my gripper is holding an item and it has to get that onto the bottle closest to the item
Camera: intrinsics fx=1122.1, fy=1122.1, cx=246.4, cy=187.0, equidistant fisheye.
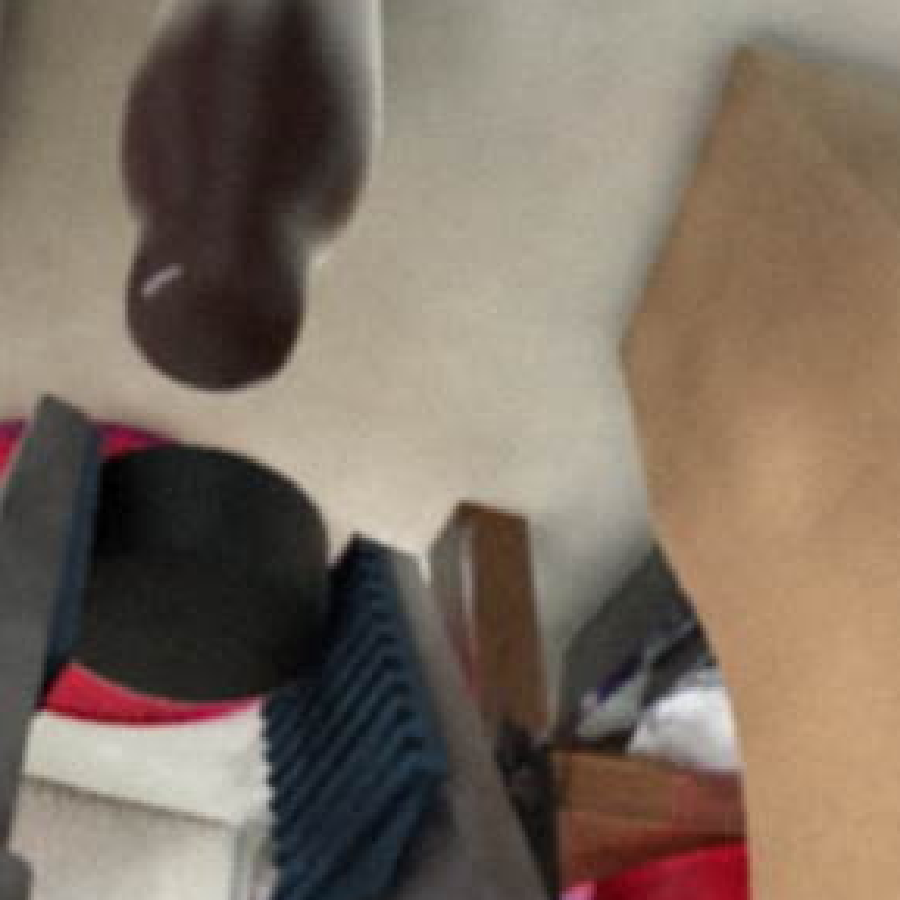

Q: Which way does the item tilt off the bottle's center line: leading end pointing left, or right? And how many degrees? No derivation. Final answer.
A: 0°
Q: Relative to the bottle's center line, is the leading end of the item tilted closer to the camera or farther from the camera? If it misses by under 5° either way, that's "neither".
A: neither
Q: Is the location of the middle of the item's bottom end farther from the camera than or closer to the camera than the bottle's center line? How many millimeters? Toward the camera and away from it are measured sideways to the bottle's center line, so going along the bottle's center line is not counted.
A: Closer, 1 mm
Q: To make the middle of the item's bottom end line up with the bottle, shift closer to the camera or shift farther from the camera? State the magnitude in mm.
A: Farther, 1 mm
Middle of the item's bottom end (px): (196, 533)
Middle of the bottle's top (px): (208, 340)
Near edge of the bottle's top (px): (219, 281)
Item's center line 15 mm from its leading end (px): (178, 636)
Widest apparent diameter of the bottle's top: 150 px
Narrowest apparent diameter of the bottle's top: 114 px
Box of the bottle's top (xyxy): [135, 280, 282, 396]
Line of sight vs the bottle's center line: 39°
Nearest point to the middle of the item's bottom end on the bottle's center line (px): (170, 533)
